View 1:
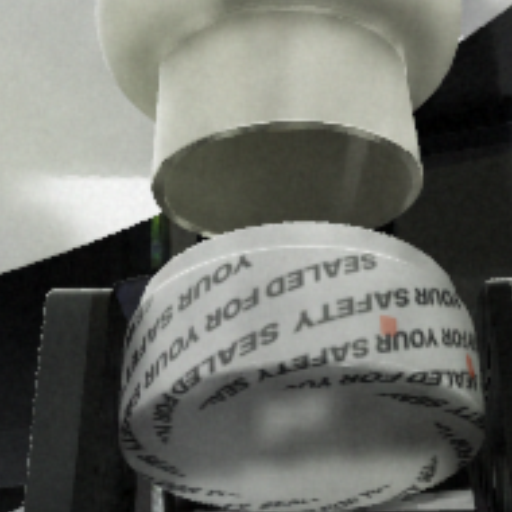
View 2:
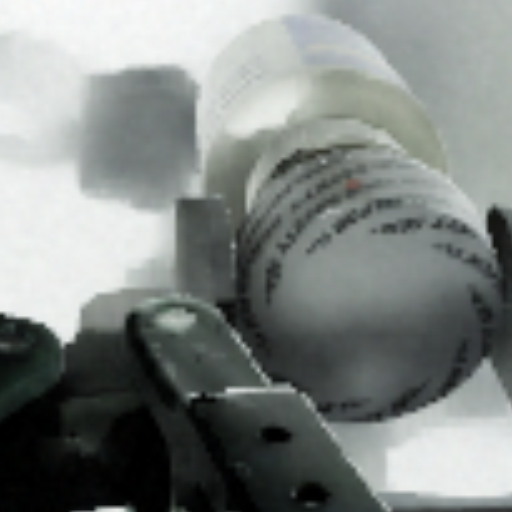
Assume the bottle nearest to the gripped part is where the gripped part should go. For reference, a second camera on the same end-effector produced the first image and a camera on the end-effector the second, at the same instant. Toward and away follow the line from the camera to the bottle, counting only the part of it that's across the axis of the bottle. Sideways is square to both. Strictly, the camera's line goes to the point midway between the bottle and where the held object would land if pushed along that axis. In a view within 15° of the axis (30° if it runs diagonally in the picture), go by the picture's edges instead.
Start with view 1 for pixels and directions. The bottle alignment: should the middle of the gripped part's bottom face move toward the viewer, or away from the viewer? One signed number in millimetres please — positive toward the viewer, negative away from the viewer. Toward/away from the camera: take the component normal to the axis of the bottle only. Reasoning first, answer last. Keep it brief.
View 1: leading end at (299, 315), bottle at (288, 194)
View 2: leading end at (353, 254), bottle at (344, 231)
Let g be the gap along the axis, d the offset away from view 1's camera, and s the offset to the right in view 1
s ≈ 0.8 mm
In view 1 it looks 14.2 mm out along the axis: 0.89 g + 0.46 d = 14.2
In view 2 it looks 3.7 mm out along the axis: 0.38 g - 0.85 d - 0.37 s = 3.7
Solving: g = 14.9 mm, d = 2.0 mm
Answer: 2.0
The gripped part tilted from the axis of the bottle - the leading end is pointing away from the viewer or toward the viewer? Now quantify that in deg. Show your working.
If it were straight, the gripped part would be seen about 70° from end-on
It's seen about 58° from end-on
Its rear end leans 70 - 58 = 12° toward the viewer, so its leading end points away from the viewer
Answer: away, 12°
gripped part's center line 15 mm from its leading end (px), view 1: (303, 431)
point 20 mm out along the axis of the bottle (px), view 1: (294, 351)
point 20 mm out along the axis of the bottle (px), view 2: (362, 278)
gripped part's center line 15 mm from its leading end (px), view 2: (367, 311)
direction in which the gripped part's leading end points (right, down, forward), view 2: [-0.01, -0.49, 0.87]
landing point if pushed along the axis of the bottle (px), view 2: (340, 221)
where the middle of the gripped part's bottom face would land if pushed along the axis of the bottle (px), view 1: (294, 201)
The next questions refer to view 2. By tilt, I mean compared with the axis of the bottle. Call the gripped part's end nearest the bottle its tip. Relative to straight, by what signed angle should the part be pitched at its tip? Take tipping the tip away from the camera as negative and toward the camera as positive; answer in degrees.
-11°
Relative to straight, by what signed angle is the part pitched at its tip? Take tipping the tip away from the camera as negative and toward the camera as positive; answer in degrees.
+11°
